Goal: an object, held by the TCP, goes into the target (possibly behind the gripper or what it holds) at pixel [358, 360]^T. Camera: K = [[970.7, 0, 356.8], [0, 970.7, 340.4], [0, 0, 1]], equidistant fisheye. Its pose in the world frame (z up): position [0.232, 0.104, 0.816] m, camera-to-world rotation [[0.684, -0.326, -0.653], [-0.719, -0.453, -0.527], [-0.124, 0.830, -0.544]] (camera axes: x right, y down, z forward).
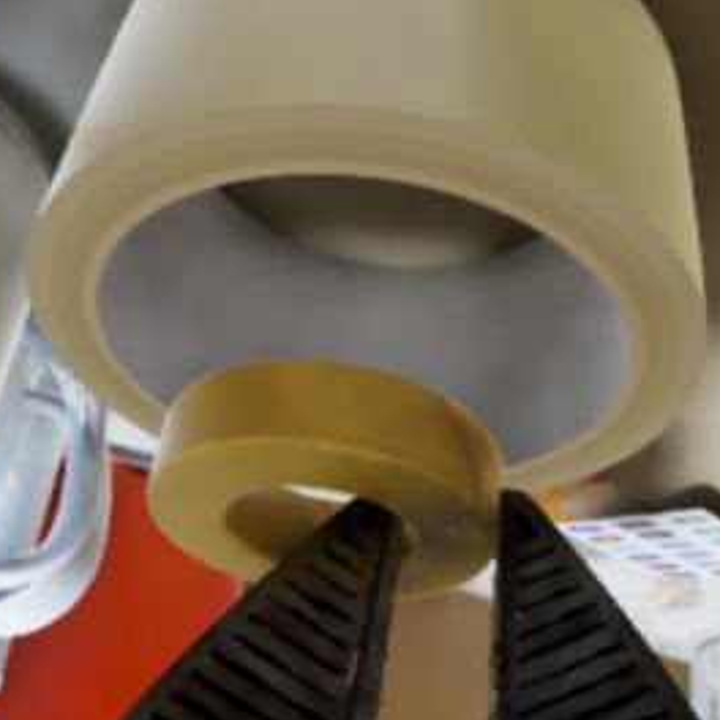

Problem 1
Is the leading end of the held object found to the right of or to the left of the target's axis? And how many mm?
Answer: left, 2 mm
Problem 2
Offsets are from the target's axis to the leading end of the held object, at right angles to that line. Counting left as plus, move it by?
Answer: -2 mm
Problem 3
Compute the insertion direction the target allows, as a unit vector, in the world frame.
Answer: [0.00, 0.00, -1.00]
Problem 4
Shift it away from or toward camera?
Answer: Toward
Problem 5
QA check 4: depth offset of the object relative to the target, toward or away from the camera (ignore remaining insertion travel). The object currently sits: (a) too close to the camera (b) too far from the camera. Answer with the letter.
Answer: b
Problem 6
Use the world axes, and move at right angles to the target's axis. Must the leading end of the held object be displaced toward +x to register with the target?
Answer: yes
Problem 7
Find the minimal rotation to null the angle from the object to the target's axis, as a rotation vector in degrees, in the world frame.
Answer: [2, -2, 0]
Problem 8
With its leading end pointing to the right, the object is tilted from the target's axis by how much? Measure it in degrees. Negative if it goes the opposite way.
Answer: 0
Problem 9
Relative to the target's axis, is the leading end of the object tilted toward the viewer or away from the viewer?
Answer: away
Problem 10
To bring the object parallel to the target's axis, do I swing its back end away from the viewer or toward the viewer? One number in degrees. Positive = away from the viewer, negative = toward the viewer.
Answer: 3
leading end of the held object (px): (332,457)
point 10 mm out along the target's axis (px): (349,421)
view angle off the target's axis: 58°
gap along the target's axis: 14 mm
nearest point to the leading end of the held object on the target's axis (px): (345,445)
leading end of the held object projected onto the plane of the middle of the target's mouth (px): (345,374)
